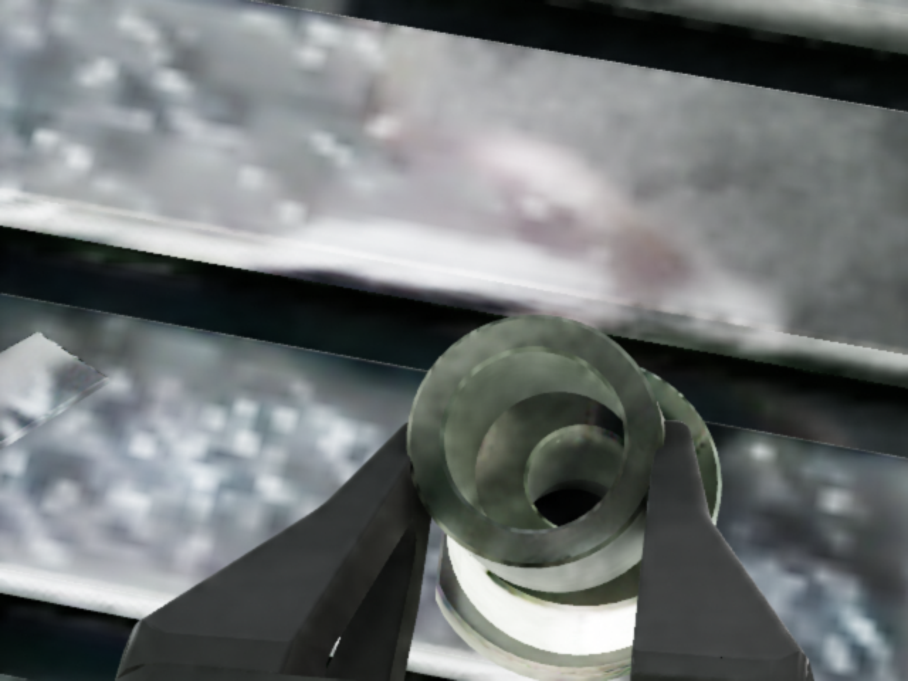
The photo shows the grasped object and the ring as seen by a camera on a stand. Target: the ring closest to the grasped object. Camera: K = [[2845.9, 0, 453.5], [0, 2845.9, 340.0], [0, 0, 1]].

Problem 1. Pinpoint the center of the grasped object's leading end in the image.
(558, 474)
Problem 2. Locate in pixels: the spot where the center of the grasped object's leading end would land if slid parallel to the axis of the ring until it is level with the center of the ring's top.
(557, 492)
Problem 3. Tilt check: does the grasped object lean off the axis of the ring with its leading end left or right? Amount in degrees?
Right, 6.2 degrees
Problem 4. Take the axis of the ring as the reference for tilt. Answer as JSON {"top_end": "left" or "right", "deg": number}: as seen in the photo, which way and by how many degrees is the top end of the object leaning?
{"top_end": "left", "deg": 6.2}
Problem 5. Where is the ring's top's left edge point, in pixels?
(444, 469)
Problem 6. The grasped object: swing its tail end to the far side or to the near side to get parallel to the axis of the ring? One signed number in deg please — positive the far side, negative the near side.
14.7
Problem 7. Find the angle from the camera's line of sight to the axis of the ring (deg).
22.2 degrees
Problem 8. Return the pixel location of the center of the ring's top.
(583, 479)
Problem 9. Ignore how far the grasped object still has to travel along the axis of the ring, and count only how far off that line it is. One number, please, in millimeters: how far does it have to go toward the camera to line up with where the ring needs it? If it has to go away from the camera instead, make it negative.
-2 mm
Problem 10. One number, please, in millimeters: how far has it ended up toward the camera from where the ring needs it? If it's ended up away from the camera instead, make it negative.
+2 mm
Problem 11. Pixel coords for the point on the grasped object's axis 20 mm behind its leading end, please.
(543, 453)
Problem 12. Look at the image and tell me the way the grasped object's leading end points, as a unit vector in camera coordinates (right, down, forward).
[0.14, 0.19, 0.97]
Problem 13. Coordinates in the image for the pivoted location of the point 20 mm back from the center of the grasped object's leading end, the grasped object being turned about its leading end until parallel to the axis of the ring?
(562, 419)
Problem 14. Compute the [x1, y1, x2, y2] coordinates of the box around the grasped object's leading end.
[441, 358, 677, 592]
